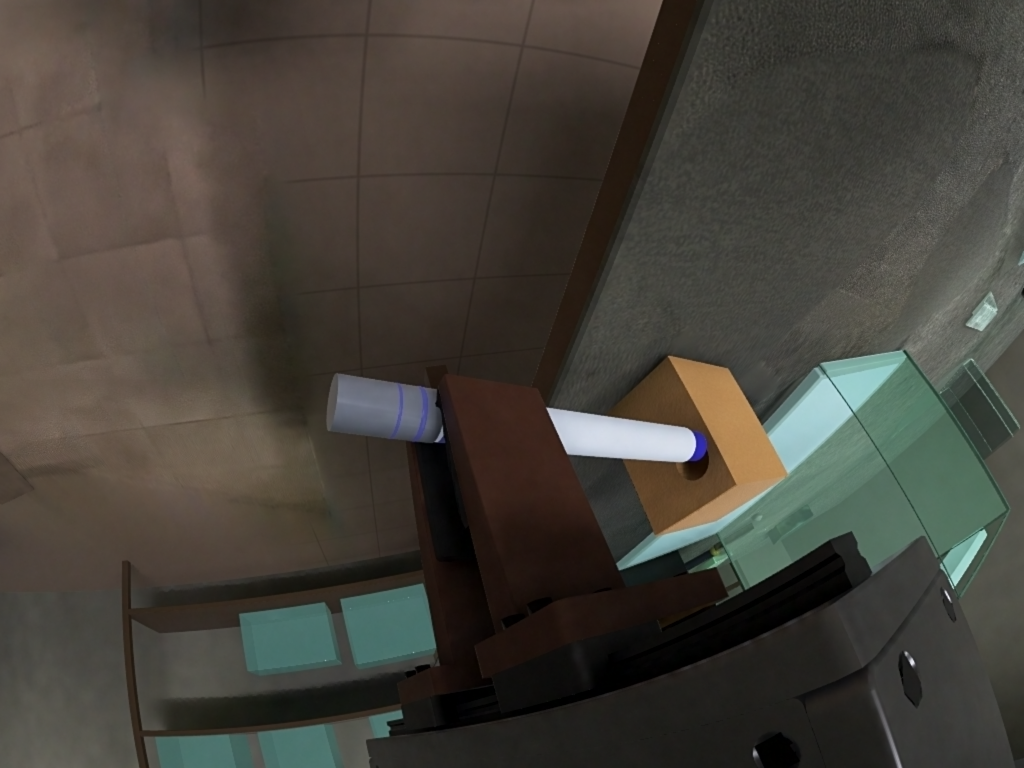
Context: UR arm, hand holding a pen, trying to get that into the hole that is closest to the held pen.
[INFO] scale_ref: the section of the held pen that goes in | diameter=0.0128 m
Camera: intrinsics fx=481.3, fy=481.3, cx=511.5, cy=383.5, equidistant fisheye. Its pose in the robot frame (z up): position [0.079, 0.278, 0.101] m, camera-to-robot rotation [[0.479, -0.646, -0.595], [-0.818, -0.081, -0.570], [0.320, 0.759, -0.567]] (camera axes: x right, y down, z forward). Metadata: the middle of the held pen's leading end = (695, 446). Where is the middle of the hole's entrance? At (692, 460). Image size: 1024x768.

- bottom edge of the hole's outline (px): (692, 480)
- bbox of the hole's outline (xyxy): [675, 439, 708, 480]
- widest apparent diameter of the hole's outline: 41 px
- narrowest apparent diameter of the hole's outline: 33 px
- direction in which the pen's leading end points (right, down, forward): [0.86, 0.15, 0.50]
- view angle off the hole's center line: 33.5°
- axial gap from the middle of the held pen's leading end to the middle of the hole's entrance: 0.78 cm
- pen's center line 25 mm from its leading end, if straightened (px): (655, 447)
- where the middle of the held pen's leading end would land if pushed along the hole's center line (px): (706, 445)
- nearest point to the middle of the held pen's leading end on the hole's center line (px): (681, 460)
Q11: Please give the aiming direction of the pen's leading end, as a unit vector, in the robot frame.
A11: [0.02, -0.99, 0.11]
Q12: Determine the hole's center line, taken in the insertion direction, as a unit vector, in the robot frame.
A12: [0.00, -1.00, 0.00]
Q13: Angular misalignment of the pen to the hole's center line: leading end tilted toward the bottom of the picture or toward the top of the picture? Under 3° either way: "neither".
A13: down
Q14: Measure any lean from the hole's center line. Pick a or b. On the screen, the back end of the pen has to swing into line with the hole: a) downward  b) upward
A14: a
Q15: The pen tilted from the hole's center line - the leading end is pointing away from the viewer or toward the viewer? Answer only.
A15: toward
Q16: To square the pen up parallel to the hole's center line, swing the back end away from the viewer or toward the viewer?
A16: toward
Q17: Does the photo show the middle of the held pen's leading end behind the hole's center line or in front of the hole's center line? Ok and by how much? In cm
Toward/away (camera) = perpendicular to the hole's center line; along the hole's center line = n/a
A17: 0.71 cm in front
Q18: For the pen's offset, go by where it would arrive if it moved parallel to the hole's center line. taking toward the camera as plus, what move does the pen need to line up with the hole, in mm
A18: -7.1 mm
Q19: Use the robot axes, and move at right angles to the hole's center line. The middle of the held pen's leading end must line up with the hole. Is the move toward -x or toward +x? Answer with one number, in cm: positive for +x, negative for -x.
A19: -0.88
